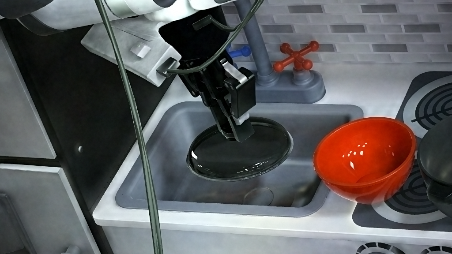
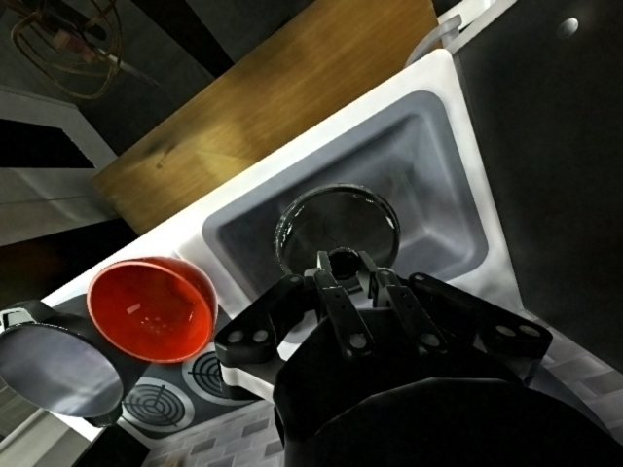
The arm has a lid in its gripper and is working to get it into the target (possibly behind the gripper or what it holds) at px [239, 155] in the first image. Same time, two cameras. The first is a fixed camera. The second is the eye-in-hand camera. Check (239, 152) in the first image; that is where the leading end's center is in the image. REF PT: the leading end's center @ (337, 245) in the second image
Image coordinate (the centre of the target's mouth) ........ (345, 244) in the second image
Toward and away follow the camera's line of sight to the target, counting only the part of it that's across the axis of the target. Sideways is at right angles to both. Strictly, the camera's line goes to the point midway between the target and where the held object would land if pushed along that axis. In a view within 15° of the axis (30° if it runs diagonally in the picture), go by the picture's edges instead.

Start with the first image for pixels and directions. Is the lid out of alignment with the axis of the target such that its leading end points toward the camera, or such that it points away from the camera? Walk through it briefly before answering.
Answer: If it were straight, the lid would be seen about 53° from end-on
It's seen about 59° from end-on
Its back end leans 59 - 53 = 6° away from the camera, so its leading end points toward the camera
Answer: Toward
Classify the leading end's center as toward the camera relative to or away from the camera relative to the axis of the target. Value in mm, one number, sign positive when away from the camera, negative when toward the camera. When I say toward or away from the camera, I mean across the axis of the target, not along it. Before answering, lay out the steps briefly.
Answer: The first image: leading end at (239, 152), target at (239, 155)
The second image: leading end at (337, 245), target at (345, 244)
Let g be the gap along the axis, d the offset away from the first image's camera, and s the offset to the right in the first image
s ≈ 1.6 mm
In the first image it looks 2.5 mm out along the axis: 0.8 g + 0.6 d = 2.5
In the second image it looks -8.3 mm across the axis (right is positive): 0.64 d - 0.76 s = -8.3
Solving: g = 11.4 mm, d = -11.1 mm
Answer: -11.1
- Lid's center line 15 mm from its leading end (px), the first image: (237, 141)
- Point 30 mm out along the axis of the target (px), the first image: (232, 135)
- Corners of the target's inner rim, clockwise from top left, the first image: (178, 108), (353, 112), (308, 208), (124, 198)
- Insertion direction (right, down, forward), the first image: [0.28, 0.76, 0.59]
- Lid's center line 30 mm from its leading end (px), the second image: (341, 262)
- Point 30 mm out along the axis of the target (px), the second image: (350, 256)
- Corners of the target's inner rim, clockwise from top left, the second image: (213, 231), (424, 106), (476, 257), (292, 337)
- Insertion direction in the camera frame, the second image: [0.02, -0.31, 0.95]
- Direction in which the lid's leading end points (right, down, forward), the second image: [-0.02, -0.44, 0.90]
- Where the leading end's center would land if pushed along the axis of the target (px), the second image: (335, 241)
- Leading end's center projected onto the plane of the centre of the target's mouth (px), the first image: (242, 160)
